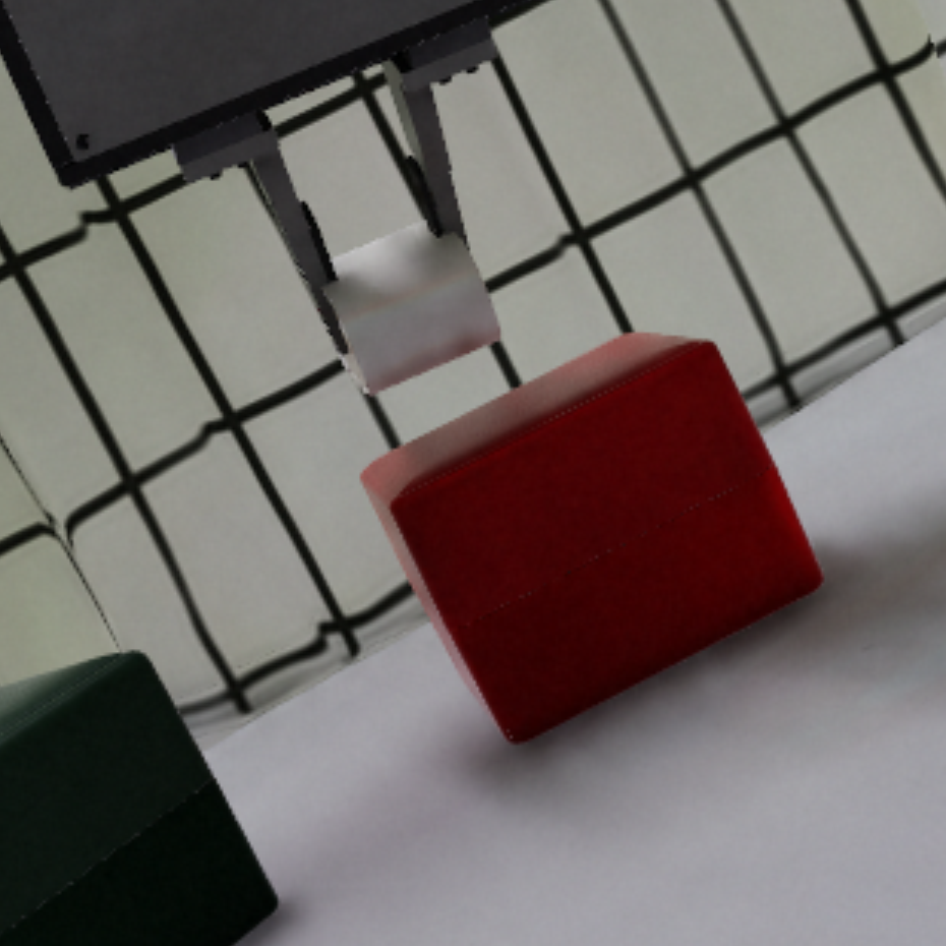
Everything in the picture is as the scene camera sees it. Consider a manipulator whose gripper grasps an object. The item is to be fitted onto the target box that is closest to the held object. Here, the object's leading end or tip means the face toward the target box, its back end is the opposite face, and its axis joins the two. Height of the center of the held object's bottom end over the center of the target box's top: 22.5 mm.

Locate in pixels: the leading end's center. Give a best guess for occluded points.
(422, 358)
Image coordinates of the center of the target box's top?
(520, 400)
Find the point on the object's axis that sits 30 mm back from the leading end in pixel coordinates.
(385, 266)
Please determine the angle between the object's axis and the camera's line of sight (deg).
76 deg
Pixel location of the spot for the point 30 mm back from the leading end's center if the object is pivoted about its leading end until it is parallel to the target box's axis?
(377, 268)
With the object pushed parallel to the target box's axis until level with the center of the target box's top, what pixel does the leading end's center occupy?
(455, 425)
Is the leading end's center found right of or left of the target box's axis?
left
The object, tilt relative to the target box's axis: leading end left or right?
left
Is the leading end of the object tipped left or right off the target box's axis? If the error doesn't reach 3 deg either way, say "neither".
left
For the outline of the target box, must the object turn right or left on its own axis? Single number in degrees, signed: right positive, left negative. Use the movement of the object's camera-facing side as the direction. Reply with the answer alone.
0
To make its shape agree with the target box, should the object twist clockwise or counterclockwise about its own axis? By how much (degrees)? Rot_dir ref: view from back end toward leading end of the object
0 deg
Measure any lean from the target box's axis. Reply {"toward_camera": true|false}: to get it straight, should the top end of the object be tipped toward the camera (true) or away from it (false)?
{"toward_camera": false}
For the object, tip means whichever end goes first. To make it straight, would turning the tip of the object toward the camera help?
Yes
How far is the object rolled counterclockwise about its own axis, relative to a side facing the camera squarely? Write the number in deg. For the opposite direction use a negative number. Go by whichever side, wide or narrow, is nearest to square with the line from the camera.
6
